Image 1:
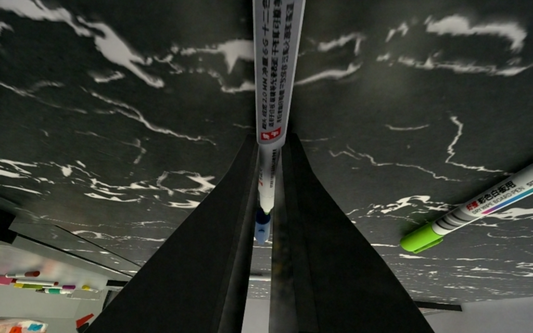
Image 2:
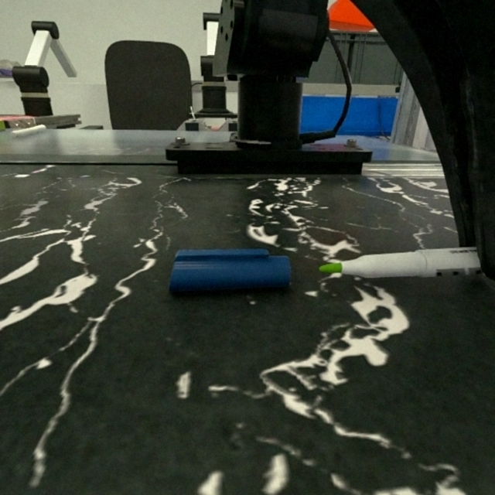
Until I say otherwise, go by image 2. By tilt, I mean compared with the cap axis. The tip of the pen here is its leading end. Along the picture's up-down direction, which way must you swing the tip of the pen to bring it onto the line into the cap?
Upward

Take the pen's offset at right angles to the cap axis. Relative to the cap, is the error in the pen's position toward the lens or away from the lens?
Toward the lens

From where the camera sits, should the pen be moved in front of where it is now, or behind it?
behind
